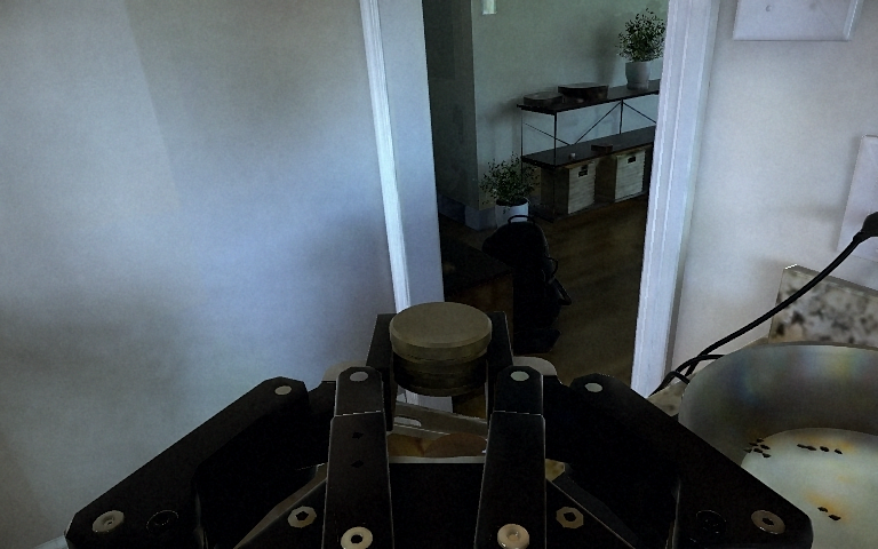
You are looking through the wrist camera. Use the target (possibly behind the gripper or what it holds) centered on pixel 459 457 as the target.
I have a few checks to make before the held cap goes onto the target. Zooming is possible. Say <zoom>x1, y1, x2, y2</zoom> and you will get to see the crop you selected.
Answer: <zoom>290, 250, 560, 520</zoom>
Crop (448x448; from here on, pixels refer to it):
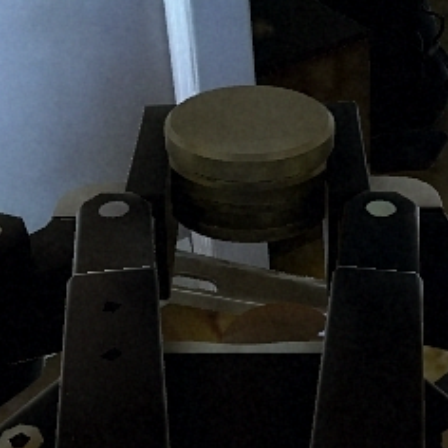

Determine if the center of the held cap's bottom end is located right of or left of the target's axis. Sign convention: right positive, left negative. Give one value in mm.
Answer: -3.8

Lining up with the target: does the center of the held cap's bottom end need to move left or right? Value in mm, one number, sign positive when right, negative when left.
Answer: 3.8

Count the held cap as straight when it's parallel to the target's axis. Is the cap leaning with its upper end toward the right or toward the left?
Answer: Its upper end is leaning toward the right.

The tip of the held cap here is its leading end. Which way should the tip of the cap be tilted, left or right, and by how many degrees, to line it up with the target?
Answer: Right, 3 degrees

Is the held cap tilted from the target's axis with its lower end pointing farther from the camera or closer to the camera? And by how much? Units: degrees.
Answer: 5 deg closer
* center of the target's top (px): (280, 344)
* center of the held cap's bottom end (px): (250, 198)
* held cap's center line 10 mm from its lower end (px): (249, 150)
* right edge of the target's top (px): (342, 339)
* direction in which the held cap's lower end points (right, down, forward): [0.01, 0.94, 0.35]
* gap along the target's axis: 36.1 mm
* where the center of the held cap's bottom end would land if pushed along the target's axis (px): (262, 343)
